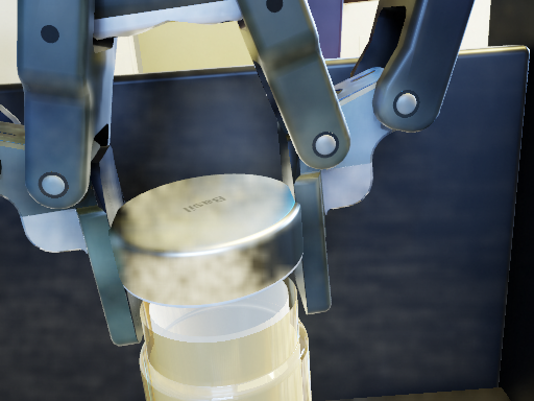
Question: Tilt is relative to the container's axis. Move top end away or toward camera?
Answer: away
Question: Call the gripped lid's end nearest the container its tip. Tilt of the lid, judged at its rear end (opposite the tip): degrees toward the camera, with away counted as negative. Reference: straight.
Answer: 4°
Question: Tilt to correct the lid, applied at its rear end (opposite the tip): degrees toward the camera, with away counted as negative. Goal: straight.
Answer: -4°
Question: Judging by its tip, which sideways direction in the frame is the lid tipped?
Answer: Right
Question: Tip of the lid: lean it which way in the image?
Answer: Left
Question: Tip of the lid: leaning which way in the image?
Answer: Right
